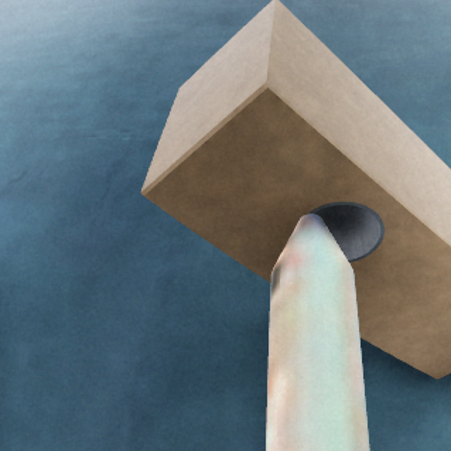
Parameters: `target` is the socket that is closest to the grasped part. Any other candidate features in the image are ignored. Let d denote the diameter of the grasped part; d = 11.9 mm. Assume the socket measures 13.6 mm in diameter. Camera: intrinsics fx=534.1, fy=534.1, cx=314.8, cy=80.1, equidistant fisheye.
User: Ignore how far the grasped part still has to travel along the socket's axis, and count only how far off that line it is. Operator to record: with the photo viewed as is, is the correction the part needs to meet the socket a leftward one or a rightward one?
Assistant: Rightward
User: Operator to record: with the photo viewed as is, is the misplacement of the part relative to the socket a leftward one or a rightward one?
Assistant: Leftward
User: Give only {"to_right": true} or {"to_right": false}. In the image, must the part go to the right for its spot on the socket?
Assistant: {"to_right": true}
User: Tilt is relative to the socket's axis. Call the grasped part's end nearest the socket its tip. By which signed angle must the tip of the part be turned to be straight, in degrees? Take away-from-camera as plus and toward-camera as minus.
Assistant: +5.2°
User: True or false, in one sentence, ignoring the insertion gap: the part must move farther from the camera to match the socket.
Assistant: True, it must move farther from the camera.
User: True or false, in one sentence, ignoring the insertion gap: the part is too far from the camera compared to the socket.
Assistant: False, it is not too far from the camera.
